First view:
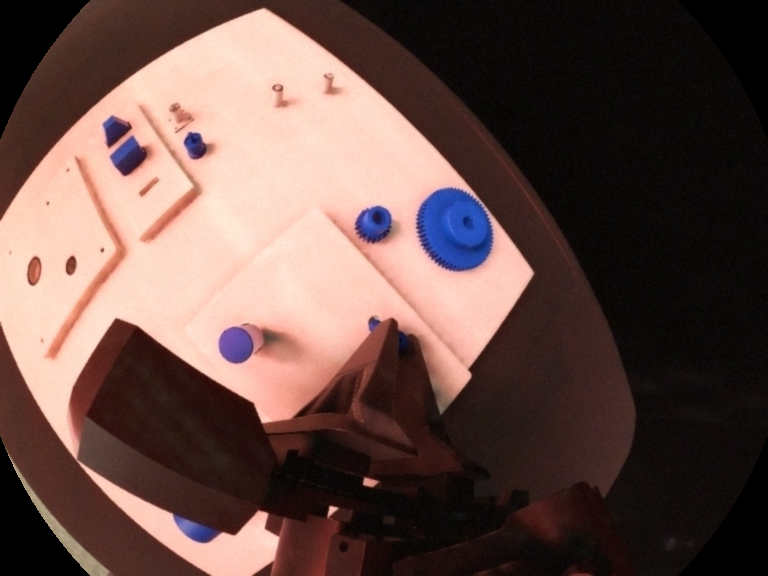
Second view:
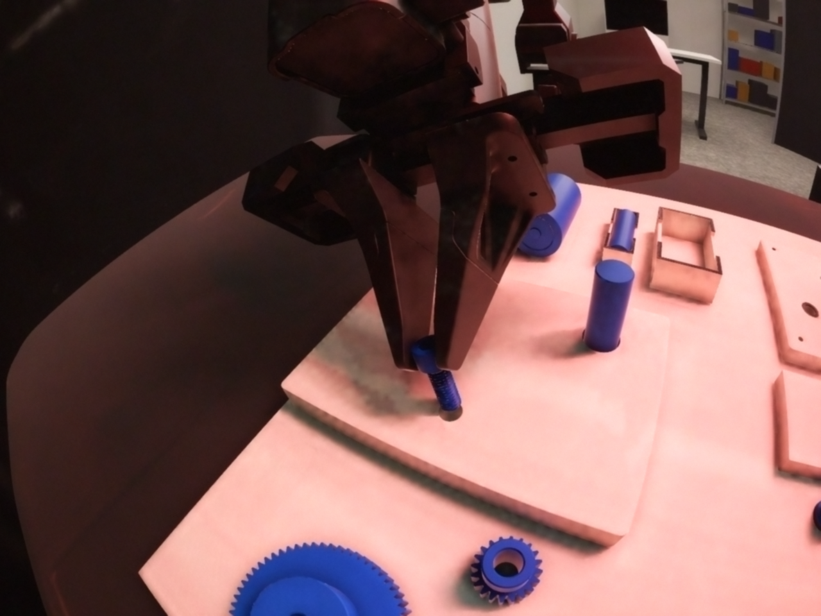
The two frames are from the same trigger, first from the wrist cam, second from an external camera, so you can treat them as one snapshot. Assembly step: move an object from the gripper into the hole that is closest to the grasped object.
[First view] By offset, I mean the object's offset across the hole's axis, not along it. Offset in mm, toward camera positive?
0.9 mm
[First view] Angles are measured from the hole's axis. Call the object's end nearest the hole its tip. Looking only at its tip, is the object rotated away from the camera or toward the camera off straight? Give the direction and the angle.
Toward the camera, 8°
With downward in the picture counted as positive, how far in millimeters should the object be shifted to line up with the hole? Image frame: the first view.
-1.6 mm
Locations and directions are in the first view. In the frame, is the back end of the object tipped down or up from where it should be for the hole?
down
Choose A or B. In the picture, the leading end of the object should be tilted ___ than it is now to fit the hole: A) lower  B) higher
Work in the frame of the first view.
A
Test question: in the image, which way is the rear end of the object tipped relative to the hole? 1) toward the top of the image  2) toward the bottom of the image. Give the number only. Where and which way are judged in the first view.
2
